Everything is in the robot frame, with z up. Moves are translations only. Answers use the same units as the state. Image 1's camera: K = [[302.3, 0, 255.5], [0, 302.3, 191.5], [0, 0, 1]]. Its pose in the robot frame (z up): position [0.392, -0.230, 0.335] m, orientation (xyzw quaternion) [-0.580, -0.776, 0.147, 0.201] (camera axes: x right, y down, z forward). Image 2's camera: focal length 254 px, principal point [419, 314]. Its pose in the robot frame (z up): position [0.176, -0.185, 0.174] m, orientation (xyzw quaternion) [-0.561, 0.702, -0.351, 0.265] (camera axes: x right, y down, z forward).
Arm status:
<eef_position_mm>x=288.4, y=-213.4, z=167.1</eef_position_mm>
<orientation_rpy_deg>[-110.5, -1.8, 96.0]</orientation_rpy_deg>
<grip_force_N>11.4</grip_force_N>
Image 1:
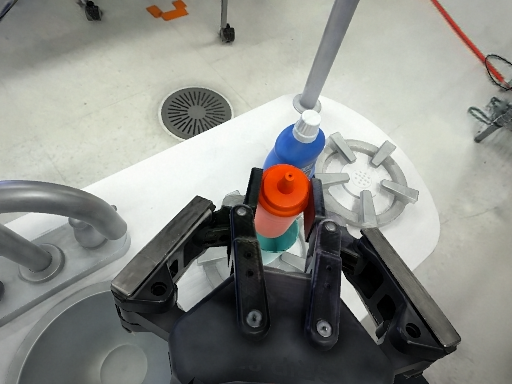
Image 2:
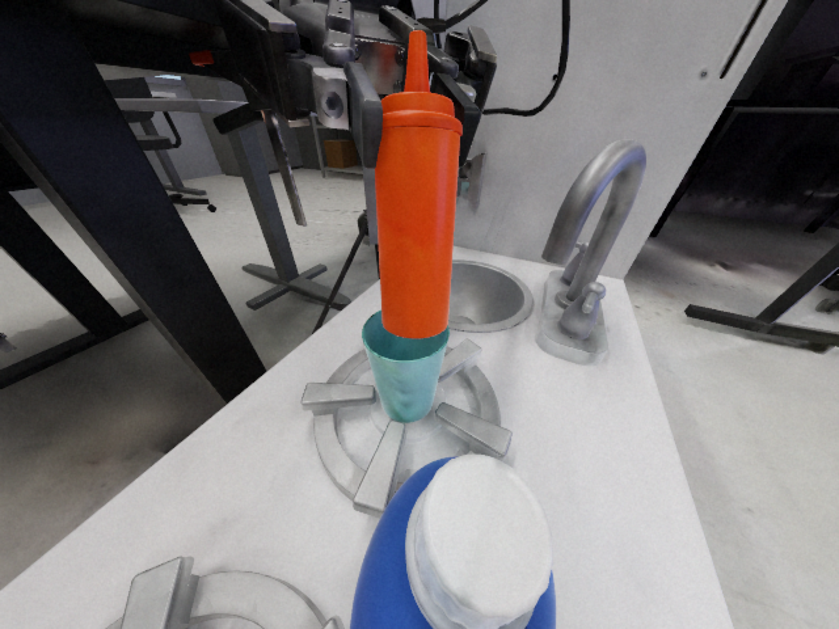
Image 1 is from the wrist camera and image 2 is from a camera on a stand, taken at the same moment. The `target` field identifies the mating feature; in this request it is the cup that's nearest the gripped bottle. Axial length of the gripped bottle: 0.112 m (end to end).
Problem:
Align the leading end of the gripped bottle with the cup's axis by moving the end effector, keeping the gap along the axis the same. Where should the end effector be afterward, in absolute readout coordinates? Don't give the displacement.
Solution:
x=292.1, y=-208.9, z=167.1
